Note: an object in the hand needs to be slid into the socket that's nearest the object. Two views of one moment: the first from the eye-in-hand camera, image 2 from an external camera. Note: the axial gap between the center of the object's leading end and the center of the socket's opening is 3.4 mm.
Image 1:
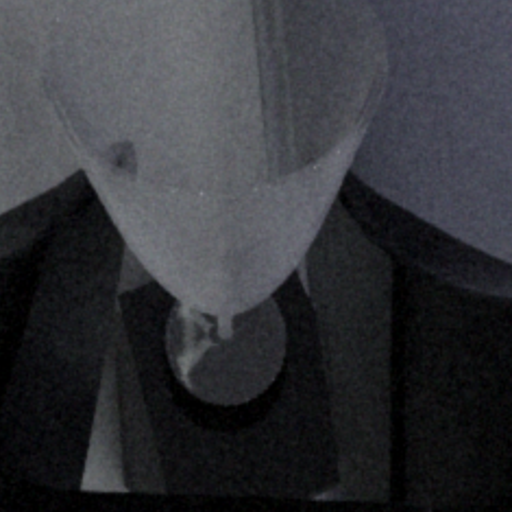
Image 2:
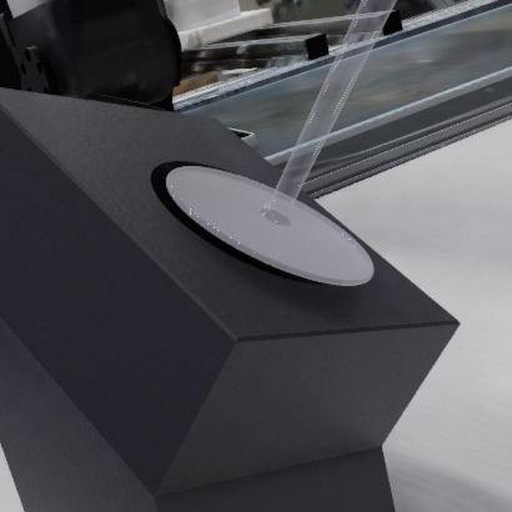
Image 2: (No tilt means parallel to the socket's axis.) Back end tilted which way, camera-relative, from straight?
Away from the camera.

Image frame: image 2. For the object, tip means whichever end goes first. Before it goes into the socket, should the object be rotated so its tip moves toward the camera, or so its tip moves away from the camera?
It should be rotated so its tip moves away from the camera.

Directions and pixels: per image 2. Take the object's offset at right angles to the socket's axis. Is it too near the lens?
Yes

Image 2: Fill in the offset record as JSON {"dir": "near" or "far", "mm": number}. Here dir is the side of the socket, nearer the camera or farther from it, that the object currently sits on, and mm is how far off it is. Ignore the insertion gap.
{"dir": "near", "mm": 7.9}

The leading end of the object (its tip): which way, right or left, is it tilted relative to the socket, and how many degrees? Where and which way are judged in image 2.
Right, 2°

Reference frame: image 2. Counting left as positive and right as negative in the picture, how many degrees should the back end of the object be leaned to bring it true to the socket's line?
-2°
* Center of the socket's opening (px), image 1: [224, 358]
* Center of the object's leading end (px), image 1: [225, 335]
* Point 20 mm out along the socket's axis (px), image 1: [224, 346]
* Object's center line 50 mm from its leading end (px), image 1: [223, 305]
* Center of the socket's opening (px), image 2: [253, 220]
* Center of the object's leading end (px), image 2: [270, 226]
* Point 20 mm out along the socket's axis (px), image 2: [288, 152]
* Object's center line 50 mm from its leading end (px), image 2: [361, 38]
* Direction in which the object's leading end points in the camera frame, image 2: [-0.41, 0.82, 0.40]
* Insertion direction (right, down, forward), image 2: [-0.43, 0.79, 0.45]
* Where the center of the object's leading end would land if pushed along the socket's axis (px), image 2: [264, 237]
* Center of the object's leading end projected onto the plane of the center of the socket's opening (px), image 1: [225, 337]

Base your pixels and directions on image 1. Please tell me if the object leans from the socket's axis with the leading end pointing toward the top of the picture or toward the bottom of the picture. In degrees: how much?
Up, 3 deg

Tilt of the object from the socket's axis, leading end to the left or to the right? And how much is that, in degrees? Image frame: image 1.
0 deg
